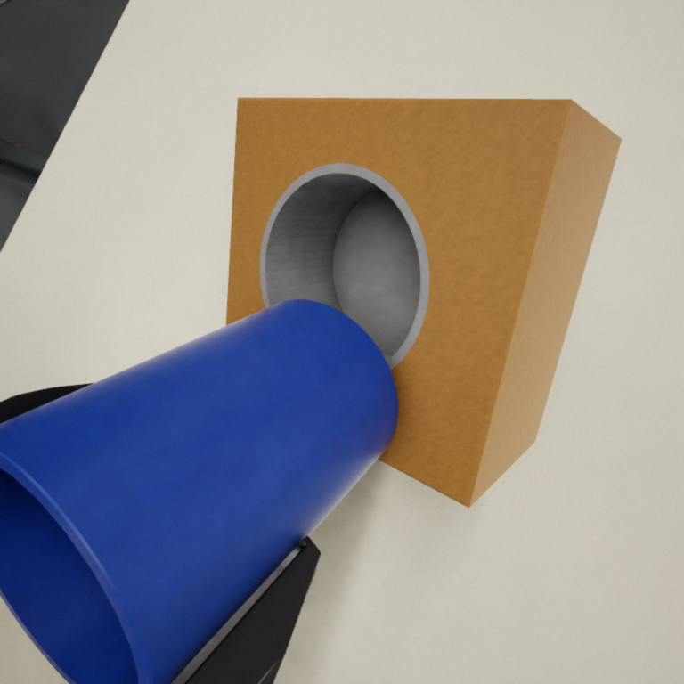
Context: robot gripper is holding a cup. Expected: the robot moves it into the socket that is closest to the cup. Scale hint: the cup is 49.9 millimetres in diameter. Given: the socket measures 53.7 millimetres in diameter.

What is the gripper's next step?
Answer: Swing the cup's tail end 11 deg toward the top of the picture and 4 deg to the far side, pivoting on its leading end. Shift the cup 27.6 mm toward the top of the picture and 9.6 mm to the near side. Then guide it straight in.
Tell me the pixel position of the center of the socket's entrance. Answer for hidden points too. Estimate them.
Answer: (332, 278)
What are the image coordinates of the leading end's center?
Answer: (315, 387)
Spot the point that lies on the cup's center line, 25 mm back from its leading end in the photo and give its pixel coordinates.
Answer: (254, 431)
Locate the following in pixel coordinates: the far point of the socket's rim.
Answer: (268, 300)
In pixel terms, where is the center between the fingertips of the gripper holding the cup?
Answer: (211, 458)
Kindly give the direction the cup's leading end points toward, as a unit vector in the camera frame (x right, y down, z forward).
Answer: [0.52, -0.33, 0.79]
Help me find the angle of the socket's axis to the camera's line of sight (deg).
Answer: 40
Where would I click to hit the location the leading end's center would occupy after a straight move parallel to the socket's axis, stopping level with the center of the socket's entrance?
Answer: (330, 382)
